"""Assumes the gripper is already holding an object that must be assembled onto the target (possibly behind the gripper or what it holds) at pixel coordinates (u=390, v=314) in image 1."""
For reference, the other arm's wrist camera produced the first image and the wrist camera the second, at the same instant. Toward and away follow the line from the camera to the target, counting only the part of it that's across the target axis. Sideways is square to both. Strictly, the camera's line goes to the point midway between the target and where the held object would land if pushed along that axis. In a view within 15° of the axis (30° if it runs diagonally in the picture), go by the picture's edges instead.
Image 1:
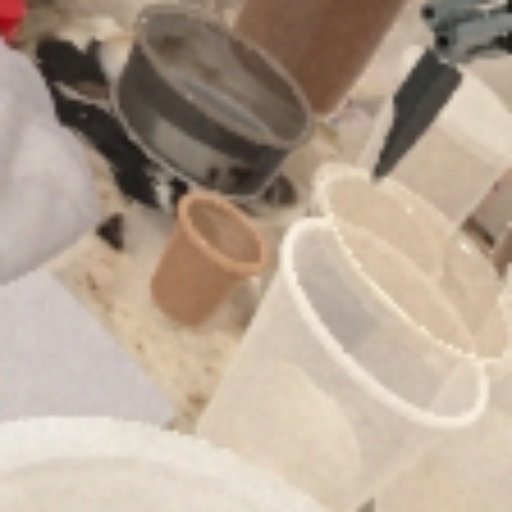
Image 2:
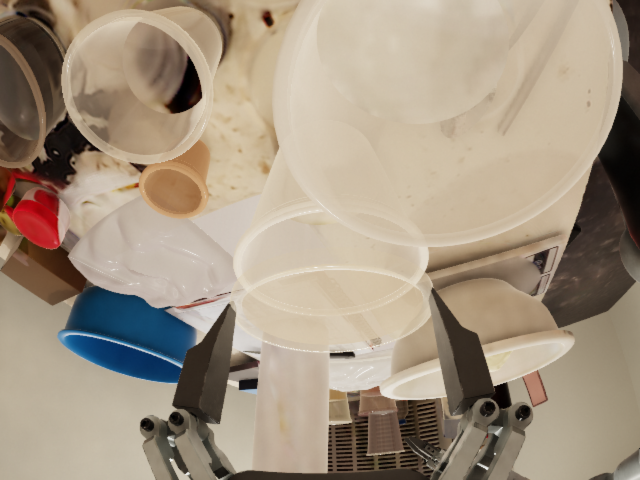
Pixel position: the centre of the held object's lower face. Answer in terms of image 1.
x=415, y=277

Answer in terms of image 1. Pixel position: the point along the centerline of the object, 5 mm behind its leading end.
x=422, y=267

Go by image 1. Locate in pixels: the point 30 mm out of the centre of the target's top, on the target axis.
x=431, y=259

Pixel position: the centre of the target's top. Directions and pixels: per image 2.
x=331, y=275

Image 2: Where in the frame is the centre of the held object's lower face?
x=332, y=308

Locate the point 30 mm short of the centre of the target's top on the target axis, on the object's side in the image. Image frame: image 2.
x=334, y=324

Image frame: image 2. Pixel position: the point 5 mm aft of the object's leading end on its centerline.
x=332, y=316

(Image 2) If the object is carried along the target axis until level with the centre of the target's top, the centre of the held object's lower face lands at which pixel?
x=331, y=276

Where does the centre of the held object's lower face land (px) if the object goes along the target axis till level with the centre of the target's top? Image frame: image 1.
x=389, y=313

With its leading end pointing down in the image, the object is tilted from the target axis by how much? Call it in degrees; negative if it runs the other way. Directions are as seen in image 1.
1

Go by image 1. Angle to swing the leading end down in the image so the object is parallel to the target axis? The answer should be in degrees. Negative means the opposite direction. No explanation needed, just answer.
-1

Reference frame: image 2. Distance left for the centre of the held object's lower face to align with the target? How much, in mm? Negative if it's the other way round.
-0.4
